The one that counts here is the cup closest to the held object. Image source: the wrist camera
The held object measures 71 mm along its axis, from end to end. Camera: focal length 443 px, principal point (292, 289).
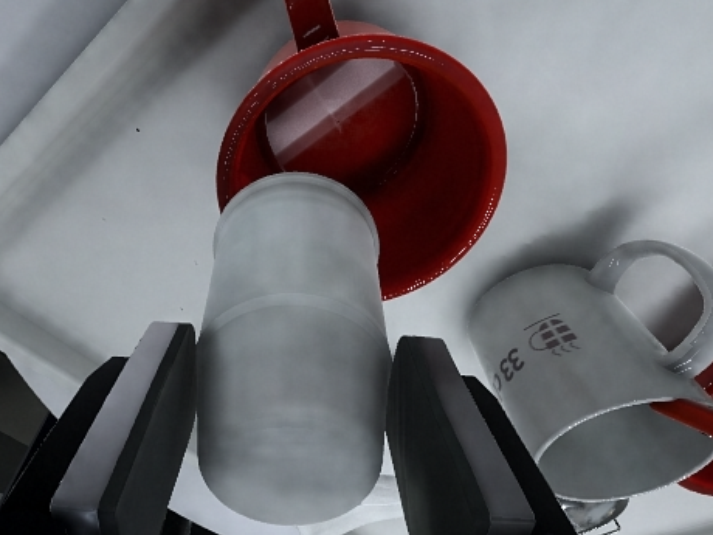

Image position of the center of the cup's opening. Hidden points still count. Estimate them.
(359, 198)
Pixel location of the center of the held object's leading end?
(295, 250)
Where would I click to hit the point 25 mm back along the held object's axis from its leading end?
(294, 303)
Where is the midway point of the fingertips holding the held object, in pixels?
(293, 363)
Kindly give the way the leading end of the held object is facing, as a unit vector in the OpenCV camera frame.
[0.02, -0.56, 0.83]
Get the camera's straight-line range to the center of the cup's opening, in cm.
14.7 cm
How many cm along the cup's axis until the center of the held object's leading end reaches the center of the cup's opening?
2.6 cm
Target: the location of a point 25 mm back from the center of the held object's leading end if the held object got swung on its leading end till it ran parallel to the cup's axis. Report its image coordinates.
(295, 307)
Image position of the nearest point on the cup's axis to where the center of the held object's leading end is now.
(370, 241)
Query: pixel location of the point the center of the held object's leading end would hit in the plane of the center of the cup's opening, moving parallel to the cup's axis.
(296, 207)
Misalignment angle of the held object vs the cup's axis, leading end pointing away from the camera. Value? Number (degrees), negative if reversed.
3
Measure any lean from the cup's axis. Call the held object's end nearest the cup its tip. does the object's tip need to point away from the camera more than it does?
no
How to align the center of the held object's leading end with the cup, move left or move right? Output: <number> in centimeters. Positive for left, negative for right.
-2.1
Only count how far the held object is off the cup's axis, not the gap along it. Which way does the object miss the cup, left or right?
left
